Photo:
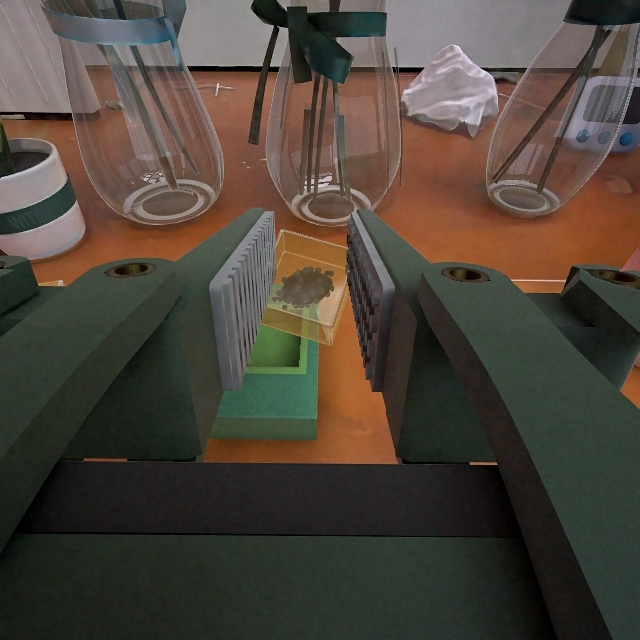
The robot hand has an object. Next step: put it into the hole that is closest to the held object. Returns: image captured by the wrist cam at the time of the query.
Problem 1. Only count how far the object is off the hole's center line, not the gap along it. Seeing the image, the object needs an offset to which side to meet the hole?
The left
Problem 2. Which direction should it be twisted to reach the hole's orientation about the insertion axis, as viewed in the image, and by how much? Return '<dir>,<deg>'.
counterclockwise,17
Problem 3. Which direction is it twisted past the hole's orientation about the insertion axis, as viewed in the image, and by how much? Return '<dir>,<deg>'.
clockwise,17
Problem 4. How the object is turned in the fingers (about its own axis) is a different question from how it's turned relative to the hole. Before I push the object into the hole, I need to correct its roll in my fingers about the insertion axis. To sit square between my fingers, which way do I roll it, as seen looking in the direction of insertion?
Counterclockwise
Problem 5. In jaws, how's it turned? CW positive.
+17°
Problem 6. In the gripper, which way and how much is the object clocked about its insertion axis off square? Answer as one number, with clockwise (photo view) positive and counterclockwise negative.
17°
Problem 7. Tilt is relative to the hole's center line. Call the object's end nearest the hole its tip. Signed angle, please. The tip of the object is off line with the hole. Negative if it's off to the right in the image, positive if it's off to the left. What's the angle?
-3°
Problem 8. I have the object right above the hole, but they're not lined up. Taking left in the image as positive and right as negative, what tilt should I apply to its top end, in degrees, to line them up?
-3°
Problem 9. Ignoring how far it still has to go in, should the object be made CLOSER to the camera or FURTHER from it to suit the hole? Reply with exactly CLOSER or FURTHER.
FURTHER
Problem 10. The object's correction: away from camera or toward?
Away from the camera.
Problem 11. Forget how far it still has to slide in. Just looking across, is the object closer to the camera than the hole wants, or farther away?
closer
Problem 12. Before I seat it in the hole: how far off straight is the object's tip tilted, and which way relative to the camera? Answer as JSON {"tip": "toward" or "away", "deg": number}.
{"tip": "away", "deg": 20}
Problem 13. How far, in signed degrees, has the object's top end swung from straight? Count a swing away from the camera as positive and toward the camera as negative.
-20°
